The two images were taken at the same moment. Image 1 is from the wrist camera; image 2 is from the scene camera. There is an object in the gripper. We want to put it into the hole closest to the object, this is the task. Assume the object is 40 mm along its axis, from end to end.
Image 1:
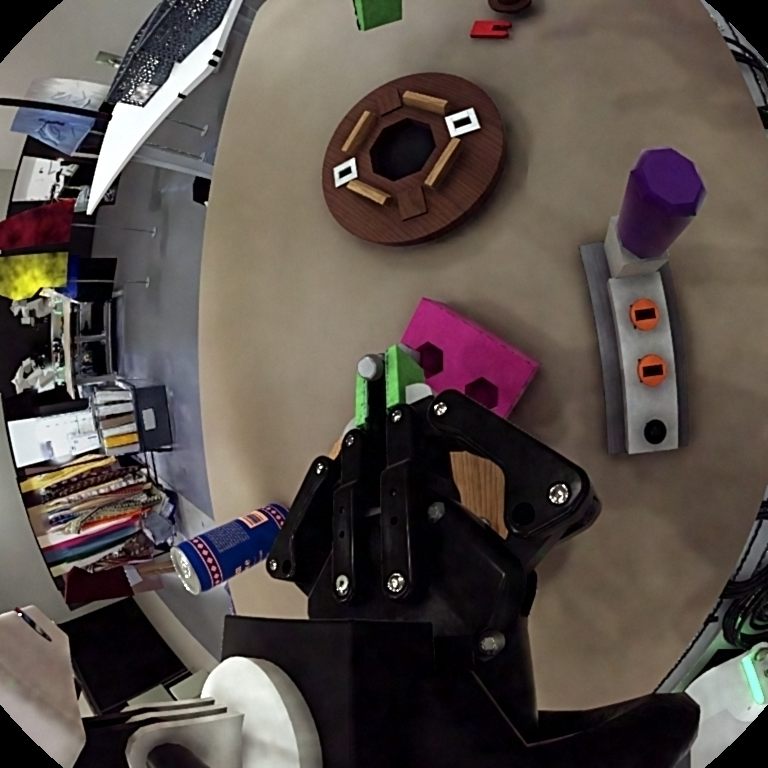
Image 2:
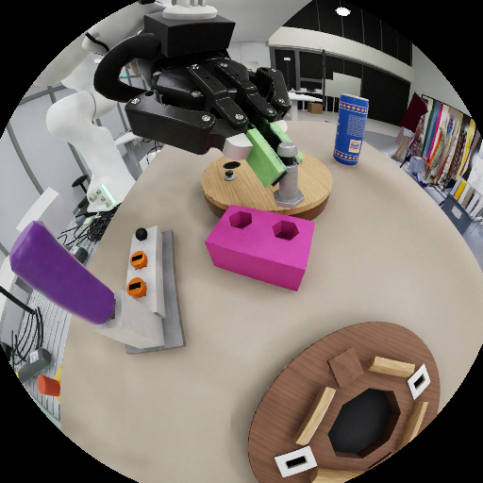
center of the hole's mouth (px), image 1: [427, 360]
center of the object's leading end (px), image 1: [404, 362]
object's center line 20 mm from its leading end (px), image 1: [387, 365]
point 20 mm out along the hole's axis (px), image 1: [412, 362]
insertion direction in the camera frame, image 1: [0.52, -0.11, 0.84]
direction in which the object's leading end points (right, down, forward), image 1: [0.46, -0.11, 0.88]
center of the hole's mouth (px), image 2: [285, 229]
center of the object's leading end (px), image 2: [288, 199]
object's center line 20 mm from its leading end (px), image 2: [288, 174]
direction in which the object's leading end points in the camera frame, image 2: [0.17, 0.63, 0.76]
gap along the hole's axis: 29.7 mm
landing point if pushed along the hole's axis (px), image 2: [285, 229]
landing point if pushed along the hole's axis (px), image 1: [427, 359]
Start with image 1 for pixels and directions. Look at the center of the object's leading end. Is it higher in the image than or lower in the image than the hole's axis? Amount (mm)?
0.2 mm higher
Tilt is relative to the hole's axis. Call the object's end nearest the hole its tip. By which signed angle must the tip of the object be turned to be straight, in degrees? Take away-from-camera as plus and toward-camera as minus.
-4°
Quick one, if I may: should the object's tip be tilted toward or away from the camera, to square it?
Toward
